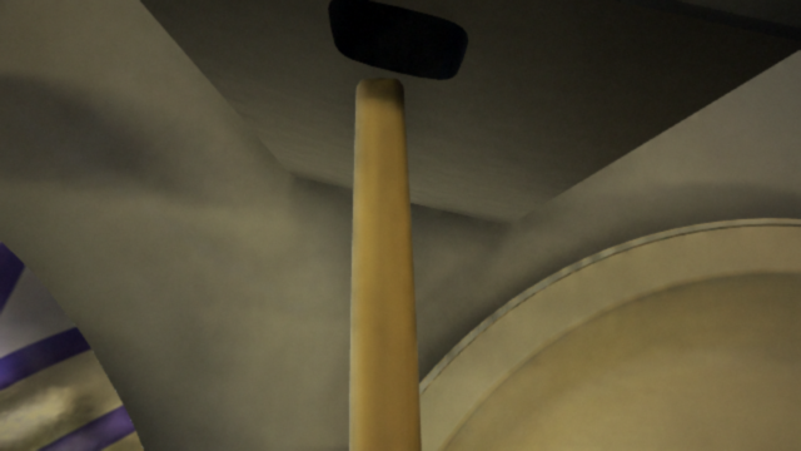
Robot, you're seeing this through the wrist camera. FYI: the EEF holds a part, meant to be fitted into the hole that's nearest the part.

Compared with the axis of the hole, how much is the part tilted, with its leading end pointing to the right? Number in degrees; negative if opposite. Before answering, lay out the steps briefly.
Leading end at (380, 89)
10 mm back along its center line: (382, 230)
If it were straight, that would be at (346, 226)
The difference has a component of 35.2 px to the right
At about 14.6 px/mm, that's 35.2 / 14.6 = 2.4 mm
Its back end leans asin(2.4 / 10) = 14° that way, so its leading end points to the left
Answer: -14
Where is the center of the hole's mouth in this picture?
(397, 43)
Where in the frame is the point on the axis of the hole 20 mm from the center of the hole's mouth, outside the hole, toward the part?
(330, 318)
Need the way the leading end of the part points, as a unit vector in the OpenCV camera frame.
[-0.02, -0.99, 0.12]
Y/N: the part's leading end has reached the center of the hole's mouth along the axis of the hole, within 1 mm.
no
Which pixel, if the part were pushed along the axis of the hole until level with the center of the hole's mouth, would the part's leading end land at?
(392, 41)
